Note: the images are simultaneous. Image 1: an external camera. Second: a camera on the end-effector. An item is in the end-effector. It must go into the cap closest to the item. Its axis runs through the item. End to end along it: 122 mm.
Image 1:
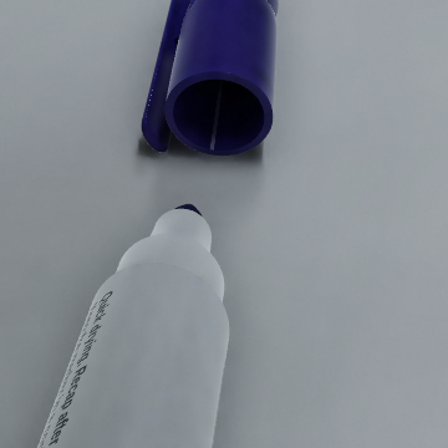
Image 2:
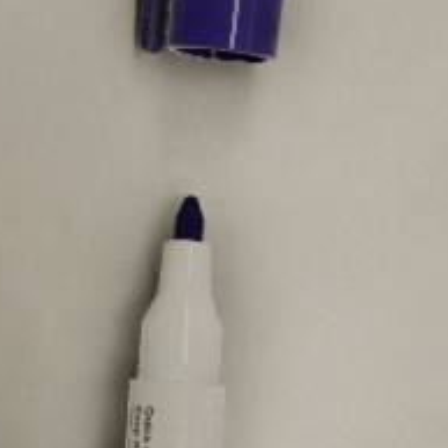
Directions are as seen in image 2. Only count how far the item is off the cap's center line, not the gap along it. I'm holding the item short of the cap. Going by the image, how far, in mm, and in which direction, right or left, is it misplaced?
2.3 mm, left

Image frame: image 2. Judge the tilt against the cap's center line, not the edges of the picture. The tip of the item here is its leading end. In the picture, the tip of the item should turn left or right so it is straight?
right

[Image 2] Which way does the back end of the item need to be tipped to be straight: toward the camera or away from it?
The back end needs to be tipped away from the camera.

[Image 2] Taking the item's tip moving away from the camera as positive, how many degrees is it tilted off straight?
18°
